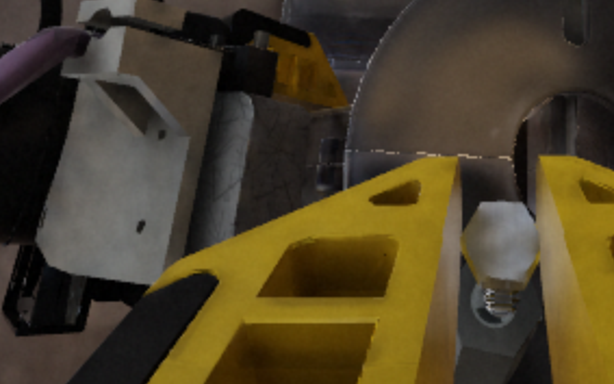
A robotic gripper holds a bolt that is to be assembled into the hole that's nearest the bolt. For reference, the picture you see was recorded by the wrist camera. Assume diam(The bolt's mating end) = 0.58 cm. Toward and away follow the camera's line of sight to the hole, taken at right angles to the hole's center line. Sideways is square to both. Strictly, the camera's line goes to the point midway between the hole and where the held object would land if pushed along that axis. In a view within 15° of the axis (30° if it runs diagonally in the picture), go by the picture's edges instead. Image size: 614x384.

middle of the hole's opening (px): [494, 301]
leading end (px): [501, 297]
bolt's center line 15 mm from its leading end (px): [501, 262]
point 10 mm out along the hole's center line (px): [501, 279]
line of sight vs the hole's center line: 18°
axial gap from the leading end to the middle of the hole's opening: 8.2 mm
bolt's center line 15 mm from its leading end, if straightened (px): [514, 261]

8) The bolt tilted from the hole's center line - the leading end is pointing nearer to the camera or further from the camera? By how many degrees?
further, 3°

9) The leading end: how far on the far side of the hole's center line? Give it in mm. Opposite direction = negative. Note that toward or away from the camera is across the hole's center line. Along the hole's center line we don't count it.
-1.7

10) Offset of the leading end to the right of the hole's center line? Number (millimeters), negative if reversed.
0.9

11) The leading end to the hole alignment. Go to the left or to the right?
left
